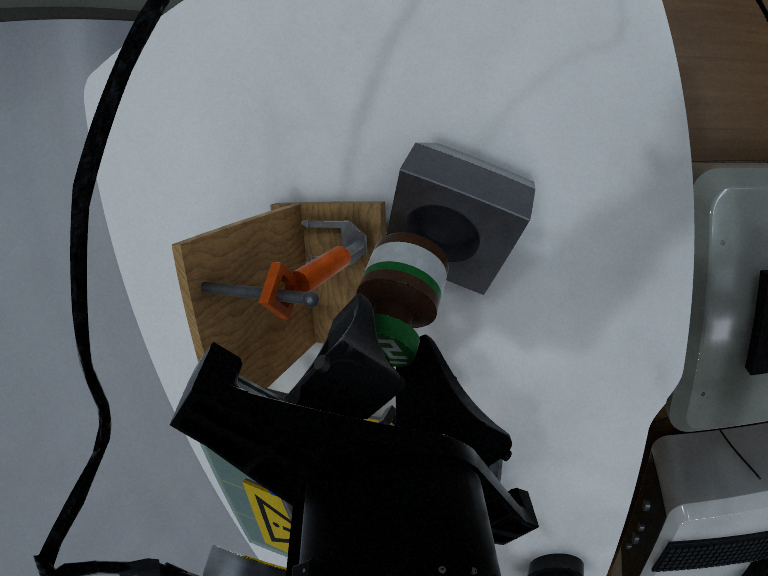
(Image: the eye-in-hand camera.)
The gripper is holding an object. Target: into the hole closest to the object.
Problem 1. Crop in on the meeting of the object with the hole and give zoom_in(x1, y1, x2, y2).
zoom_in(290, 180, 510, 400)
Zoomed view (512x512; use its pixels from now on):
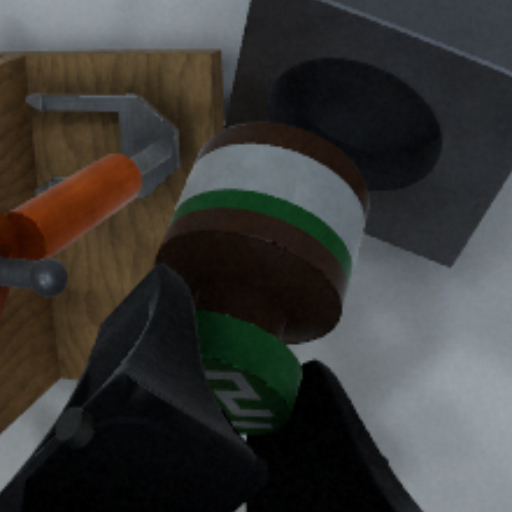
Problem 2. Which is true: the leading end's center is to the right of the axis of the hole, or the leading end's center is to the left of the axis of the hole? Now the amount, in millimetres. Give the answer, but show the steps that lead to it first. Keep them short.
Leading end at (283, 181), hole at (353, 128)
Gap along the axis ≈ 19.8 mm
Pushed straight in, it lands at (309, 124)
Its miss has a component of 42.3 px to the left
Scale that way ≈ 4.07 px/mm
Offset = 42.3 / 4.07 = 10.4 mm
Final answer: Left, 10.4 mm
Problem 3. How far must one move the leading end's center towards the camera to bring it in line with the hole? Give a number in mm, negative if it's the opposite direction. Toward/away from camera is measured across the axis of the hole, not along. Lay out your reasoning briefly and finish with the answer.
Leading end at (283, 181), hole at (353, 128)
Gap along the axis ≈ 19.8 mm
Pushed straight in, it lands at (309, 124)
Its miss has a component of 12.9 px further from the camera
Scale that way ≈ 2.72 px/mm
Offset = 12.9 / 2.72 = 4.7 mm
Final answer: 4.7
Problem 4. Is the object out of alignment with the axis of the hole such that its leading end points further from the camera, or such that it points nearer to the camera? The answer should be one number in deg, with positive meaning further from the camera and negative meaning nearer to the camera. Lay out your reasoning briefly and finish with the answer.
If it were straight, the object would be seen about 52° from end-on
It's seen about 52° from end-on
Its back end leans 52 - 52 = 0°
Final answer: 0
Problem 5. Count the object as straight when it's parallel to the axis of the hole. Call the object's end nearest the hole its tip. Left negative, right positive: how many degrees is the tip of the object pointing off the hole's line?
-4°
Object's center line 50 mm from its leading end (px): (222, 363)
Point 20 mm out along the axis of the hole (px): (329, 188)
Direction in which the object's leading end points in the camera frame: [0.29, -0.79, 0.55]
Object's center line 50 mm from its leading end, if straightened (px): (205, 358)
